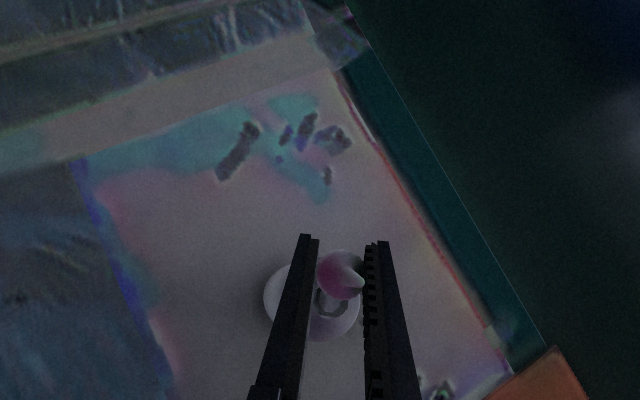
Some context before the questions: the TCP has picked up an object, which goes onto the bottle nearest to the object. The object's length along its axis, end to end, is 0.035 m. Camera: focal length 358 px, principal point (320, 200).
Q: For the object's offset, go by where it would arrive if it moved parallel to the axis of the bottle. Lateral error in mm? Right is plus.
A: 1.5 mm

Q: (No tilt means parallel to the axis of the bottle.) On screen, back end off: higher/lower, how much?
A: Lower, 8°

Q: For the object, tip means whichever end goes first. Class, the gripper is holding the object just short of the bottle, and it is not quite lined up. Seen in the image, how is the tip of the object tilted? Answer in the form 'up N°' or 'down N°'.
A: up 8°

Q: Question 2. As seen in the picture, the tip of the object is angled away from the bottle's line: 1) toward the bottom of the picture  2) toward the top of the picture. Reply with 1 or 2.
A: 2

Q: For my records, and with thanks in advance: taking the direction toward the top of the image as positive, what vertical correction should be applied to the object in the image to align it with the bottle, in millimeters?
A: -8.9 mm

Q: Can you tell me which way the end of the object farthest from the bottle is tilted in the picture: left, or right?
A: Left
